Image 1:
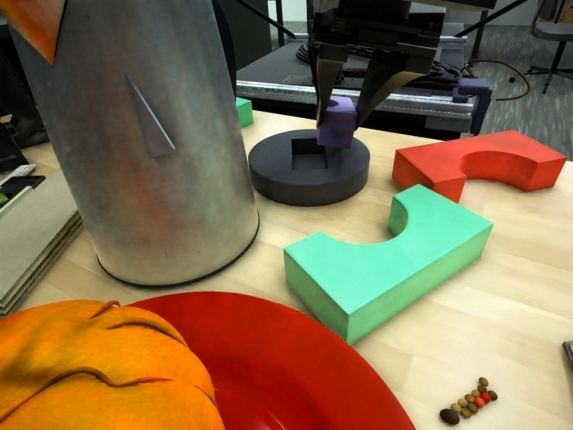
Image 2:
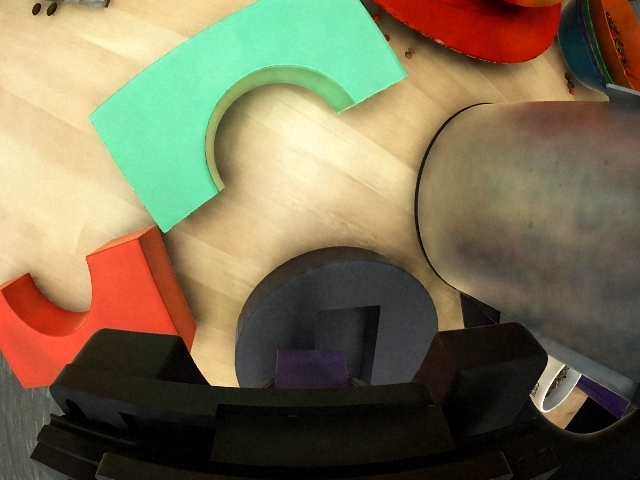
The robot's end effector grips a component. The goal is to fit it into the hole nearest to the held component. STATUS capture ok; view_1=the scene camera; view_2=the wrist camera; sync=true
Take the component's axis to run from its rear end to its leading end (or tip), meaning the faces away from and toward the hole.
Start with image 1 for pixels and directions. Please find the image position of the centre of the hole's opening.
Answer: (308, 152)
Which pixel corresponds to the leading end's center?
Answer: (332, 135)
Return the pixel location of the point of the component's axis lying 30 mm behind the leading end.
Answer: (336, 109)
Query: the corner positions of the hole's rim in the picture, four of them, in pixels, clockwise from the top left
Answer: (291, 138), (323, 137), (328, 168), (290, 170)
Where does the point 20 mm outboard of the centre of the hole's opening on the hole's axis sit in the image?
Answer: (308, 136)
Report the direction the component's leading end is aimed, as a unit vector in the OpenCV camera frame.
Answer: [-0.10, 0.85, 0.52]
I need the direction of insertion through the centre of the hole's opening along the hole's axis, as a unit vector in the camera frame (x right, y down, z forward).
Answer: [0.05, 0.80, 0.60]
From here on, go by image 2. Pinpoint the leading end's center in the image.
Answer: (306, 394)
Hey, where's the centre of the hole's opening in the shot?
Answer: (345, 361)
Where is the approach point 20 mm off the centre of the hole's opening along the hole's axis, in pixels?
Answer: (354, 380)
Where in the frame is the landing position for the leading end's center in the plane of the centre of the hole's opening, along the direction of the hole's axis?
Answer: (302, 380)
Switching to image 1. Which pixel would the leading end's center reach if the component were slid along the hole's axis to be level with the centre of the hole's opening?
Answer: (331, 147)
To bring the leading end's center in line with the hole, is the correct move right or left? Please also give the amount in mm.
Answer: Left, 27 mm
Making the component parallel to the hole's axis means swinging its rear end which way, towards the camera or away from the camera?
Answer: Towards
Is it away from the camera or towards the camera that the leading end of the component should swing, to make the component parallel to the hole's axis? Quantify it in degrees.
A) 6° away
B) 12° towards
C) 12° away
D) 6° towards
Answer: A
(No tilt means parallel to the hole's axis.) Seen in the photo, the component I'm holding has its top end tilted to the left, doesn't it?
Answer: No
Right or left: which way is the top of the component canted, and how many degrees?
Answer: Right, 8 degrees
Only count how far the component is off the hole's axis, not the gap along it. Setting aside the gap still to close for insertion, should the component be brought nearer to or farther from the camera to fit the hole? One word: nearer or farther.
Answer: nearer
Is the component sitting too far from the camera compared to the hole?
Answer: Yes
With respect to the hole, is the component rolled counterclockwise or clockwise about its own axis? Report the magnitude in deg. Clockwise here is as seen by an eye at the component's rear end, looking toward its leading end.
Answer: Clockwise, 2°
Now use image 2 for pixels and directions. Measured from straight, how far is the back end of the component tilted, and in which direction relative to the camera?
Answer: 2°, away from the camera
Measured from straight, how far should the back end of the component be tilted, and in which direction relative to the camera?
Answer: 2°, toward the camera
